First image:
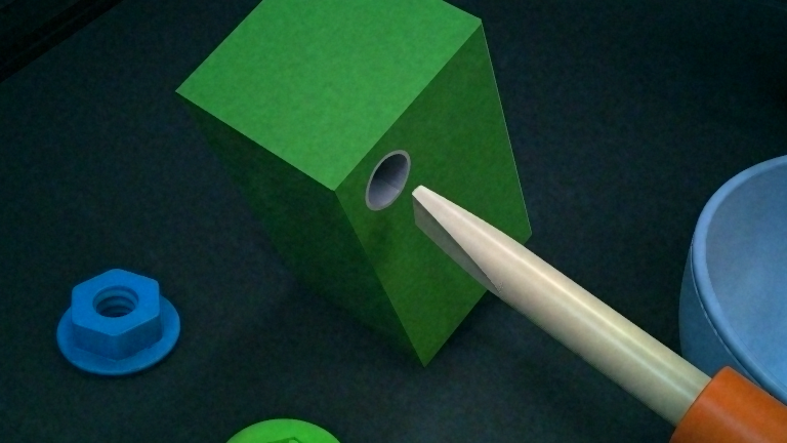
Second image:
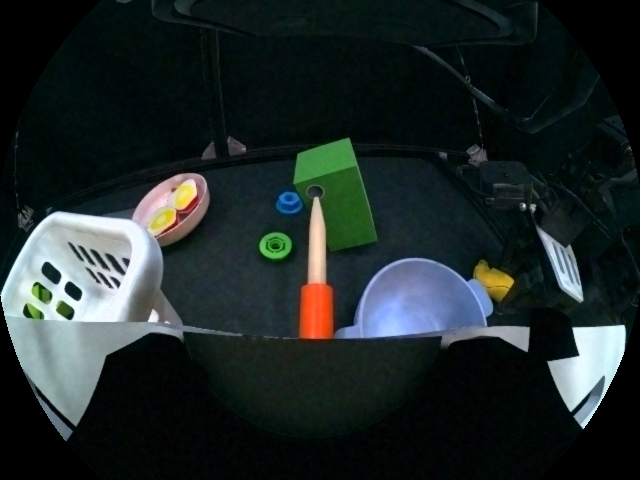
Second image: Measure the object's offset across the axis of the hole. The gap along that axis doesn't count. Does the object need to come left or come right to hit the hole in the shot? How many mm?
Left, 2.3 mm
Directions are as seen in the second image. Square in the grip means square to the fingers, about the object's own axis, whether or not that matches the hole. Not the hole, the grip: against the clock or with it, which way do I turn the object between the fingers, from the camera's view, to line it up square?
with
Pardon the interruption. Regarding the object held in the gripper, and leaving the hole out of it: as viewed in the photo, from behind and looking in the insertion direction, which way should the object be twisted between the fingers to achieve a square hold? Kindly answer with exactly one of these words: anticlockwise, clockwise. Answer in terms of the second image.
clockwise
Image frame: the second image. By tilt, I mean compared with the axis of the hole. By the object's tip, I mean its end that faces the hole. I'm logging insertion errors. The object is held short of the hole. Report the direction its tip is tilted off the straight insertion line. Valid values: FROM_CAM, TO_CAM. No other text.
TO_CAM
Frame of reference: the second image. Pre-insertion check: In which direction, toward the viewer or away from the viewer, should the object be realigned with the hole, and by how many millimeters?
Toward the viewer, 4.6 mm
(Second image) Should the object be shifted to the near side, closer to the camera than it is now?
Yes
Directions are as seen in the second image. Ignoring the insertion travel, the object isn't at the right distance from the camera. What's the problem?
It's too far from the camera.
